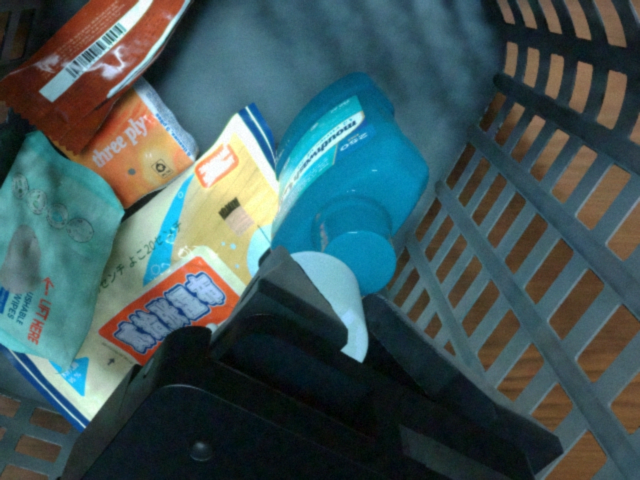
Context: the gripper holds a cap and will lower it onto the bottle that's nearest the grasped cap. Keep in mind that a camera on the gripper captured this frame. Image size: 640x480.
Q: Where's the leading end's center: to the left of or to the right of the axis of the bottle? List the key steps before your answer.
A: Leading end at (308, 293), bottle at (358, 266)
Gap along the axis ≈ 10.6 mm
Pushed straight on, it lands at (307, 277)
Its miss has a component of 52.3 px to the left
Scale that way ≈ 2.97 px/mm
Offset = 52.3 / 2.97 = 17.6 mm
Answer: Left

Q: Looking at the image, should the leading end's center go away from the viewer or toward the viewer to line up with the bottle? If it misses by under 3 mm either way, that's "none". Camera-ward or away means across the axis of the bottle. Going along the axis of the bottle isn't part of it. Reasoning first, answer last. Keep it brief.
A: Leading end at (308, 293), bottle at (358, 266)
Gap along the axis ≈ 10.6 mm
Pushed straight on, it lands at (307, 277)
Its miss has a component of 4.6 px away from the viewer
Scale that way ≈ 2.58 px/mm
Offset = 4.6 / 2.58 = 1.8 mm
Answer: none

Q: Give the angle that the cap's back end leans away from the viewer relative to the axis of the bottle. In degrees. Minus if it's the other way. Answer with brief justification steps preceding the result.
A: Leading end at (308, 293)
10 mm back along its center line: (308, 312)
If it were straight, that would be at (309, 310)
The difference has a component of 1.9 px away from the viewer
At about 2.74 px/mm, that's 1.9 / 2.74 = 0.7 mm
Its back end leans asin(0.7 / 10) = 4° that way, so its leading end points toward the viewer
Answer: 4
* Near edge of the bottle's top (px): (355, 231)
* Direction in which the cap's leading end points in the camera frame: [-0.04, -0.51, 0.86]
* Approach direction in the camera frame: [-0.04, -0.45, 0.89]
